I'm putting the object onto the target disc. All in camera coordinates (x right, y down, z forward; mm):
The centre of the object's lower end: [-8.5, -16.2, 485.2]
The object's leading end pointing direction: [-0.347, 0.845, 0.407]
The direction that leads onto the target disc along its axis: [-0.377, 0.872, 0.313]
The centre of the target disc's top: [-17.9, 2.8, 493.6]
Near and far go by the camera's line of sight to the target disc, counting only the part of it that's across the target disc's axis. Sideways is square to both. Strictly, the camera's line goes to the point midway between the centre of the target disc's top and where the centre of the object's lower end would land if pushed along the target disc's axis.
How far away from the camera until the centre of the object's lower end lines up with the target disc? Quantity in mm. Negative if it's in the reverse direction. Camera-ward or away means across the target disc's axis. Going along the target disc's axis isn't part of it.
+1.4
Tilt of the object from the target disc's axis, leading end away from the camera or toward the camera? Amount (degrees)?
Away, 6 degrees
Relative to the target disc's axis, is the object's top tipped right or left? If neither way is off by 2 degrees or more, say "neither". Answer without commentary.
neither
